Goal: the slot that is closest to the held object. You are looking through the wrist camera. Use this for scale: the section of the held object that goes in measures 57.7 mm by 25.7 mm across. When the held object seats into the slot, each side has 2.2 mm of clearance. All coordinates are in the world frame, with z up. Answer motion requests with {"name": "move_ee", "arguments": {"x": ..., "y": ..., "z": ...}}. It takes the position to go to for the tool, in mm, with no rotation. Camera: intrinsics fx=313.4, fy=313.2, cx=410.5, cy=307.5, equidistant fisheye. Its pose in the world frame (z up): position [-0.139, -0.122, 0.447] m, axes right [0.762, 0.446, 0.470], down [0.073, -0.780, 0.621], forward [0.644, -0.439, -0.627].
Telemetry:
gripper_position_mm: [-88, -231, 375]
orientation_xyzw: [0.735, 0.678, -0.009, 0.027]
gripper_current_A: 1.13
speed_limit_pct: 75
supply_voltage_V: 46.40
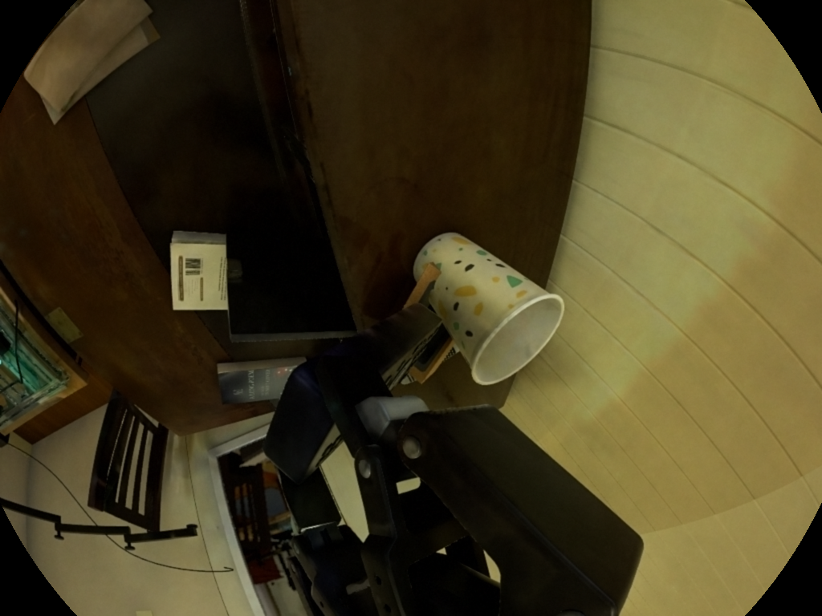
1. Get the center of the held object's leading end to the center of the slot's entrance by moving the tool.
{"name": "move_ee", "arguments": {"x": -69, "y": -226, "z": 367}}
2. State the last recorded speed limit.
75%
